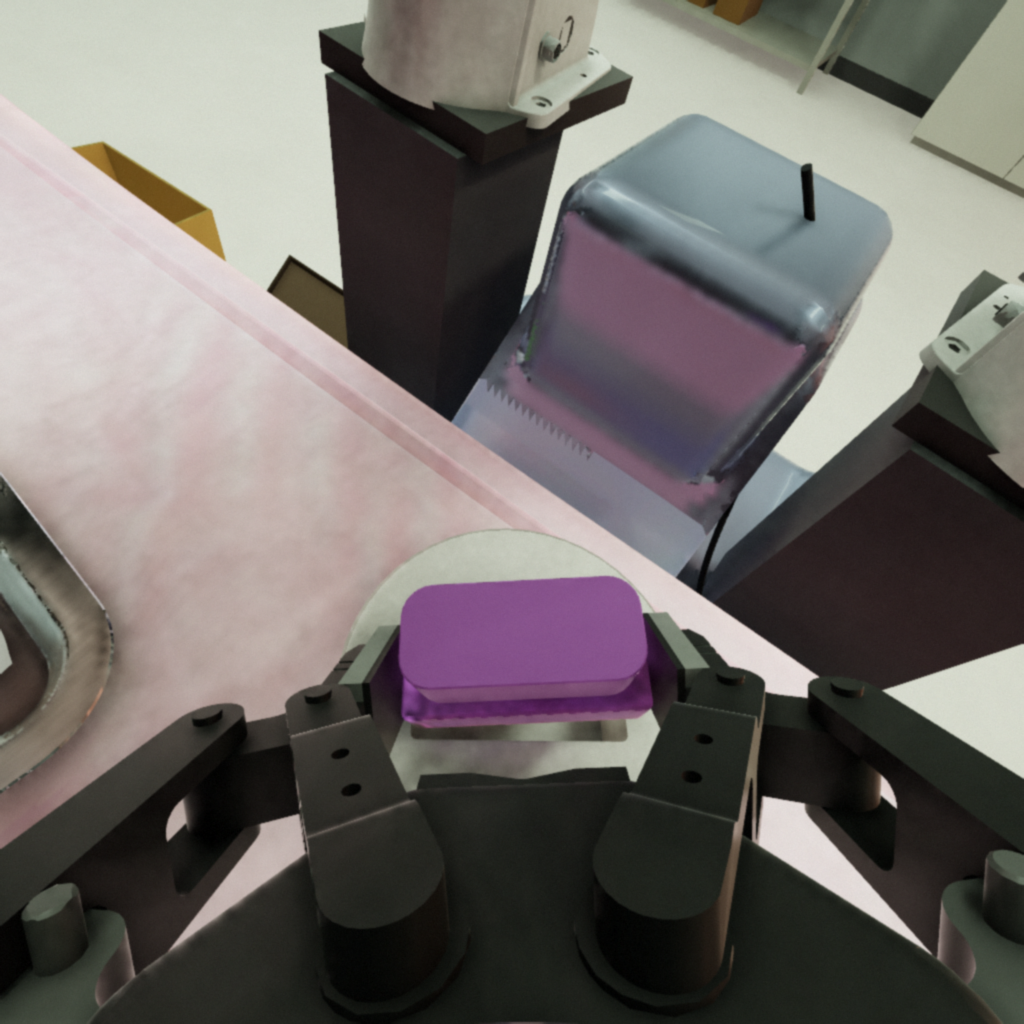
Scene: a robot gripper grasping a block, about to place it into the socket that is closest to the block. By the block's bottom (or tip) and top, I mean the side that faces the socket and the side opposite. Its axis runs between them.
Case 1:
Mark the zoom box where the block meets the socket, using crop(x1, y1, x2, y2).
crop(320, 450, 760, 890)
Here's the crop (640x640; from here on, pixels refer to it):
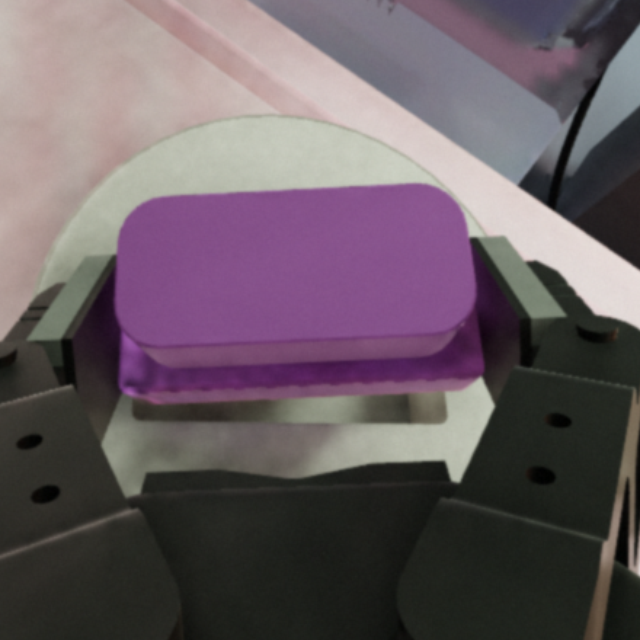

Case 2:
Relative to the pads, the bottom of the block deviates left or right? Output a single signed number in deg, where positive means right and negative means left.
0

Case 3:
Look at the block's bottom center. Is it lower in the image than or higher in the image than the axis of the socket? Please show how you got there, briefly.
Bottom at x=299, y=314, socket at x=292, y=339
Gap along the axis ≈ 11.6 mm
Pushed straight in, it lands at x=287, y=329
Its miss has a component of 9.3 px up in the image
Scale that way ≈ 4.81 px/mm
Offset = 9.3 / 4.81 = 1.9 mm
Answer: higher

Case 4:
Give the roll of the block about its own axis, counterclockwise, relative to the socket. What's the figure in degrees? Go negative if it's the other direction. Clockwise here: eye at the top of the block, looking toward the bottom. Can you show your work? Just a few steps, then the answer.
Across its bottom, its midline runs from x=141, y=321 to x=458, y=306
Matched to the socket, that would run from x=141, y=318 to x=459, y=310
So it's rolled about 1° counterclockwise
Answer: 1

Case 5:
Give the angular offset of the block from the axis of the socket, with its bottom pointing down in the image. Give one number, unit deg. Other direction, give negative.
-4

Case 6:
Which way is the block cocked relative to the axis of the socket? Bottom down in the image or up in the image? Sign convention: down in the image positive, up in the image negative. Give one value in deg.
-4

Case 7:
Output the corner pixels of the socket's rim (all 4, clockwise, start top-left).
x=142, y=257, x=430, y=270, x=448, y=424, x=130, y=420

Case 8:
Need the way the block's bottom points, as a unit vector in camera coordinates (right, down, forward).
[0.05, 0.46, 0.89]

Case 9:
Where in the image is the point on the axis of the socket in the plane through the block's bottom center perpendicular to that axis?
x=304, y=324

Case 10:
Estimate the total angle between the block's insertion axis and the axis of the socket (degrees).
14 degrees
